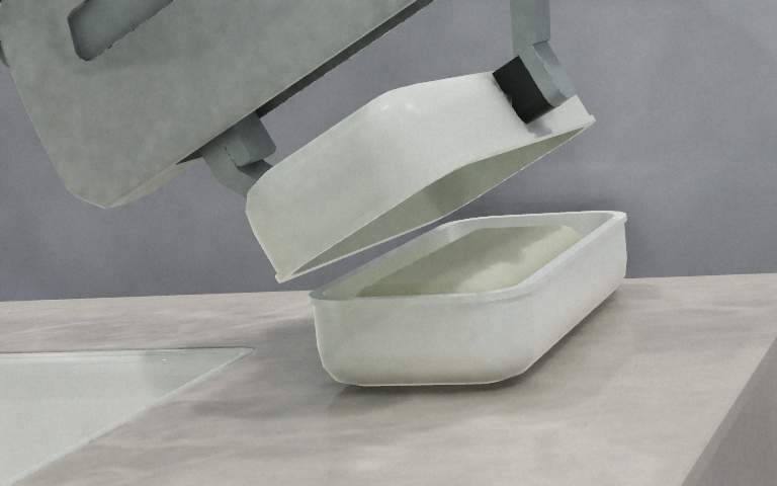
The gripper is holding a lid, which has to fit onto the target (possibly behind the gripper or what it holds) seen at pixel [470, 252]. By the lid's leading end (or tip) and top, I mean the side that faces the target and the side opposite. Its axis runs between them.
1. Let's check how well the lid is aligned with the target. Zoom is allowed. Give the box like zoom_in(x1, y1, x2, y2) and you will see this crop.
zoom_in(160, 0, 610, 450)
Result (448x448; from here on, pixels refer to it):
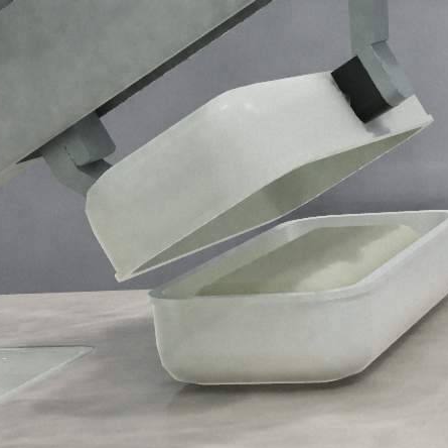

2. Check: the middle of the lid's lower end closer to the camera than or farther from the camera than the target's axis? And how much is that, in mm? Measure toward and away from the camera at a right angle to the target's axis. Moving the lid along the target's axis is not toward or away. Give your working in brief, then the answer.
Leading end at (291, 193), target at (309, 251)
Gap along the axis ≈ 20.3 mm
Pushed straight on, it lands at (297, 260)
Its miss has a component of 8.4 px closer to the camera
Scale that way ≈ 0.5 px/mm
Offset = 8.4 / 0.5 = 16.8 mm
=> 16.8 mm closer

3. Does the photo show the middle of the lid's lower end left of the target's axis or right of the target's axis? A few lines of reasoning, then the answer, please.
Leading end at (291, 193), target at (309, 251)
Gap along the axis ≈ 20.3 mm
Pushed straight on, it lands at (297, 260)
Its miss has a component of 12.8 px left
Scale that way ≈ 3.3 px/mm
Offset = 12.8 / 3.3 = 3.9 mm
=> left

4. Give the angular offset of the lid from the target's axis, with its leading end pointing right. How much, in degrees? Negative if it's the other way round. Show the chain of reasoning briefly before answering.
Leading end at (291, 193)
20 mm back along its center line: (256, 135)
If it were straight, that would be at (285, 126)
The difference has a component of 29.3 px left
At about 3.37 px/mm, that's 29.3 / 3.37 = 8.7 mm
Its top leans asin(8.7 / 20) = 26° that way, so its leading end points right
=> 26

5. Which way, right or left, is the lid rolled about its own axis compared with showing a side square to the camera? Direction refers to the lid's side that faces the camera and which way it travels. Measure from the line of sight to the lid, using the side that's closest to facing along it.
left

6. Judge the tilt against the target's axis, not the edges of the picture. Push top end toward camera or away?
toward

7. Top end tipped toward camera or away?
away
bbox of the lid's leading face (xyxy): [98, 116, 444, 290]
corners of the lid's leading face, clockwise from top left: (98, 290), (300, 161), (444, 116), (284, 216)
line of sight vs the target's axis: 82 degrees
